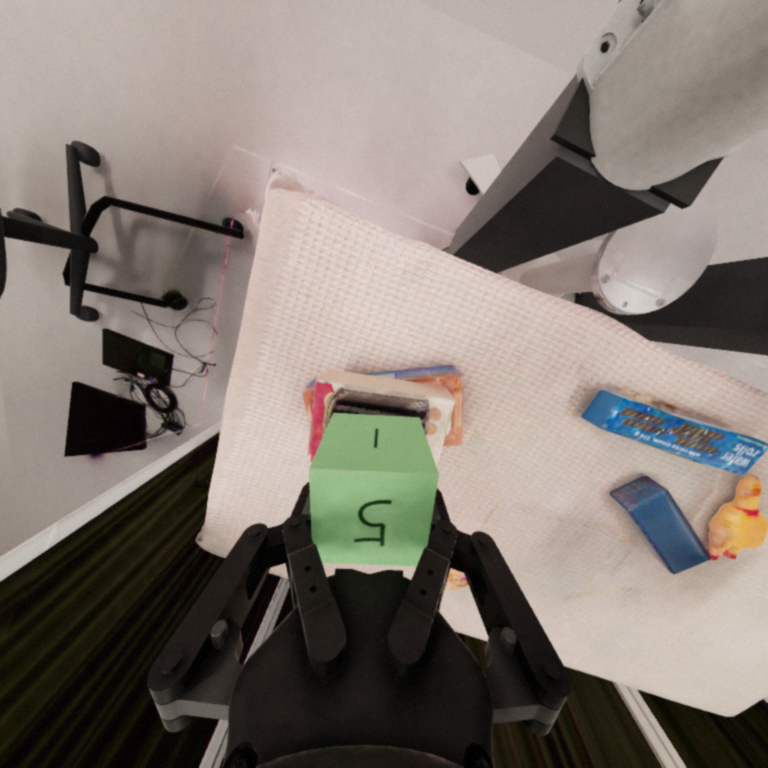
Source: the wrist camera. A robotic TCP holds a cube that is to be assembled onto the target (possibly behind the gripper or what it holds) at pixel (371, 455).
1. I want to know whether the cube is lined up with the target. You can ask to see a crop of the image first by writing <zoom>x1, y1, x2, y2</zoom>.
<zoom>280, 340, 470, 530</zoom>
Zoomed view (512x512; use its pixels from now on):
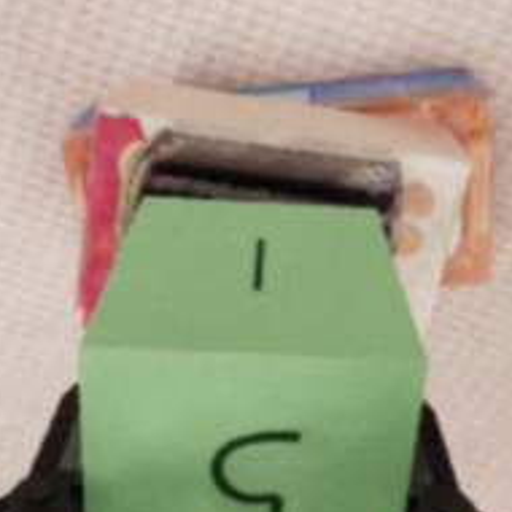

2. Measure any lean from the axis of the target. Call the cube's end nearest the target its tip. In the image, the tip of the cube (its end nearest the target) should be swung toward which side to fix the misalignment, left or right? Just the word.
right

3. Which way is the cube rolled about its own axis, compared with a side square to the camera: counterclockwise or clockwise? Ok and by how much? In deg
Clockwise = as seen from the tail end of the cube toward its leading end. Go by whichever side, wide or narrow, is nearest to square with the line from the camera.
clockwise, 1 degree

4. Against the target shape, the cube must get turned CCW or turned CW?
CW

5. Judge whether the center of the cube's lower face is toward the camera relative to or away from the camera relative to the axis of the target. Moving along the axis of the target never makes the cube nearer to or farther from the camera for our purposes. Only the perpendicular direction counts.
toward

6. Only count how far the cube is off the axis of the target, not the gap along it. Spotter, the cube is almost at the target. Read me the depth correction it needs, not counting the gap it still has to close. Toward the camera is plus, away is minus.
-8.9 mm
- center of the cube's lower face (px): x=254, y=302
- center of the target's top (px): x=245, y=310
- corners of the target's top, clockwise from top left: x=117, y=182, x=402, y=221, x=361, y=425, x=104, y=389
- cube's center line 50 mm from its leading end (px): x=249, y=423
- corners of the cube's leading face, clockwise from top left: x=143, y=195, x=377, y=207, x=354, y=397, x=143, y=388
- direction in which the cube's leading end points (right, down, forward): [-0.01, -0.31, 0.95]
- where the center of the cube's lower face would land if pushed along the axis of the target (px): x=256, y=287
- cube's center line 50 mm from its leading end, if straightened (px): x=238, y=418
